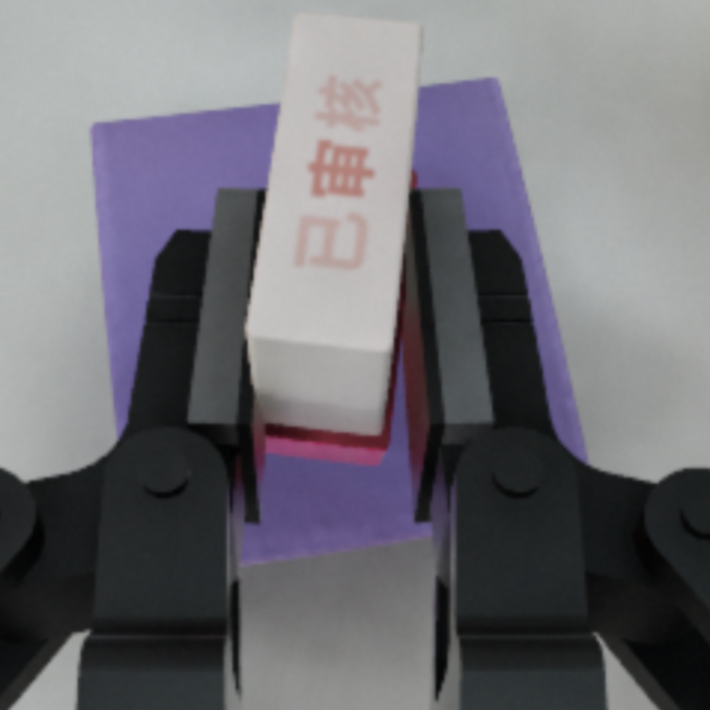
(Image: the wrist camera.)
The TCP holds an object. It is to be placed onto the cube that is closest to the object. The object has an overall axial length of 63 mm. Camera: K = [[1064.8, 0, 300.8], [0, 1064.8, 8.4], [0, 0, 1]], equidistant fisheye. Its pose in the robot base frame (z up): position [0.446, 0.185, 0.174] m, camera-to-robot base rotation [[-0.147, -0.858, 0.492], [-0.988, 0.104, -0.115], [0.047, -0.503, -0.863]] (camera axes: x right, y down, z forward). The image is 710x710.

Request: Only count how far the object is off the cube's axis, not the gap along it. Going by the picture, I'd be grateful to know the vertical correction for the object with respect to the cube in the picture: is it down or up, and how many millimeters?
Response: Up, 4 mm

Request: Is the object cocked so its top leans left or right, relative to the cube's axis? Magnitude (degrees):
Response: 4° left

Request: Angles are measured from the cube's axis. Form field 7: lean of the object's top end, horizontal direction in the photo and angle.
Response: Left, 4°

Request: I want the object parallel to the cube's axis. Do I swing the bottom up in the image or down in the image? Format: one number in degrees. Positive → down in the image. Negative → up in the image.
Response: 0

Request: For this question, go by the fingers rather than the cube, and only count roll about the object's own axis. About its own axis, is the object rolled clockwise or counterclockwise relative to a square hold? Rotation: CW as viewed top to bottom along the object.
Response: clockwise

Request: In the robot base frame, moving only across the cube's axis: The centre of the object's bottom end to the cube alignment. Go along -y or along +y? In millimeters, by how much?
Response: 1 mm -y

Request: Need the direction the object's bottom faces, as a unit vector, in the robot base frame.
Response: [-0.01, -0.07, -1.00]

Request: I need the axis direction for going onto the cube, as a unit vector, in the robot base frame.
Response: [0.00, 0.00, -1.00]

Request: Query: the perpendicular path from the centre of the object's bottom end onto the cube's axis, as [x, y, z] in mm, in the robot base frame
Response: [3.9, -0.7, 0.0]

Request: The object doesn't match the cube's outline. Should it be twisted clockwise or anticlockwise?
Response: anticlockwise

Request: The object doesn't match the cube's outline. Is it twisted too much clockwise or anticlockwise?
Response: clockwise

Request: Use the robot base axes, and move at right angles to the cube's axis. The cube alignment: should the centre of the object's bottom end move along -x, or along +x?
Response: +x

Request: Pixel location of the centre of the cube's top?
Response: (333, 310)

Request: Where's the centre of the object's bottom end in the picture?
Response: (334, 331)

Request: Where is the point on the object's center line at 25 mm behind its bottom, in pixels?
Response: (336, 285)

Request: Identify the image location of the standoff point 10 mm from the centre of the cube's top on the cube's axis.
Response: (338, 293)

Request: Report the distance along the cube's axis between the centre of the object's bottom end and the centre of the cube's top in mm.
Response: Unclear from nearly end-on: probably 0 to 9 mm. A side view would settle it.

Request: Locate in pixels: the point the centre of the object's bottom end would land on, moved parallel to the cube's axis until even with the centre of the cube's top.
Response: (332, 336)

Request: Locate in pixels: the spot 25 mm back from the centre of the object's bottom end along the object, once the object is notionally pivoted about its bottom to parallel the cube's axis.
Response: (350, 286)
